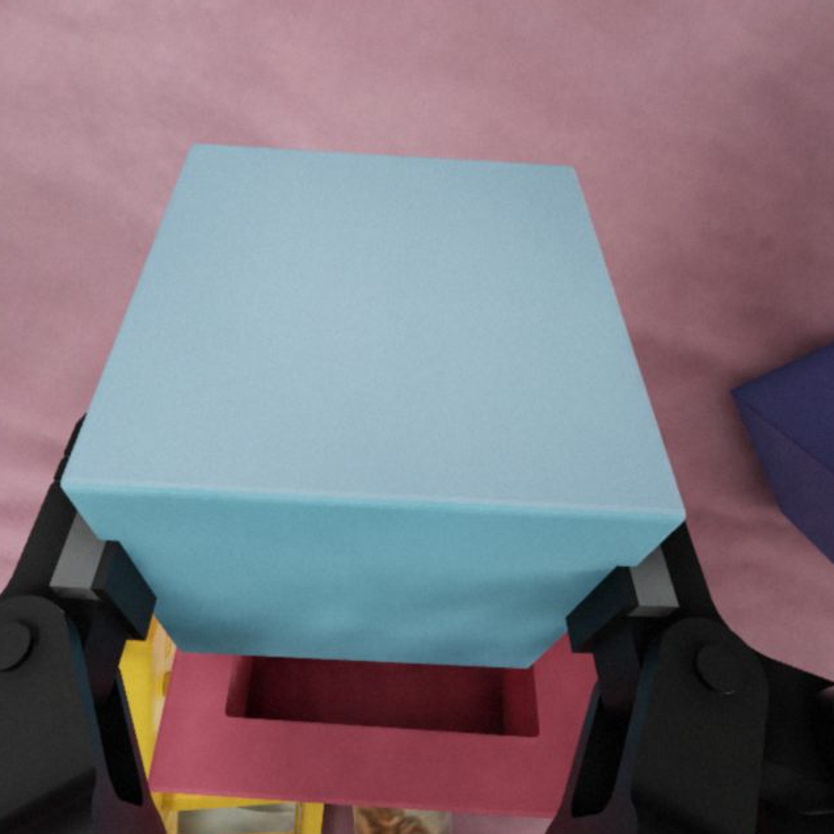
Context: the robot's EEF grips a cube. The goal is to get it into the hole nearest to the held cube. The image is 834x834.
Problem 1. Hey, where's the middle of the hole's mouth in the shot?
(387, 569)
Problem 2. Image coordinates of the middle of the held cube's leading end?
(360, 502)
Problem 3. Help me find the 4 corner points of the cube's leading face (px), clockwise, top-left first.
(235, 377), (494, 391), (529, 670), (177, 653)
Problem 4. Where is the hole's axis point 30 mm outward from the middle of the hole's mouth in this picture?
(396, 529)
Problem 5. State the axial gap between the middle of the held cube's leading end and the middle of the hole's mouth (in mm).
27.1 mm
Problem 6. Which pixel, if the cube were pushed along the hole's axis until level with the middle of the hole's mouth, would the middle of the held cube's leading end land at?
(357, 540)
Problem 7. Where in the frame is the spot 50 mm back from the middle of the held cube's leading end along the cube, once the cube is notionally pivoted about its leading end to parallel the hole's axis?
(371, 388)
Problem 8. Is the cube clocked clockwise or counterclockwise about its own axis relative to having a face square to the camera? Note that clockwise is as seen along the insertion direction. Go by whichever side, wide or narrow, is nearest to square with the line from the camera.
Counterclockwise
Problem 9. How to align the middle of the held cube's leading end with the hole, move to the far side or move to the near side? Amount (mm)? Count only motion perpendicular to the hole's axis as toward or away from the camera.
Near side, 6.2 mm
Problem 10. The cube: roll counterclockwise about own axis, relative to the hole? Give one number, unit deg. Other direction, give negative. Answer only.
+1
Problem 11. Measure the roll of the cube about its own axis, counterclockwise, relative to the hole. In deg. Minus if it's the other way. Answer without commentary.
+1
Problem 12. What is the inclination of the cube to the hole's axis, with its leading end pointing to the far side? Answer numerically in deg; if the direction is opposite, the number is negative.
-4
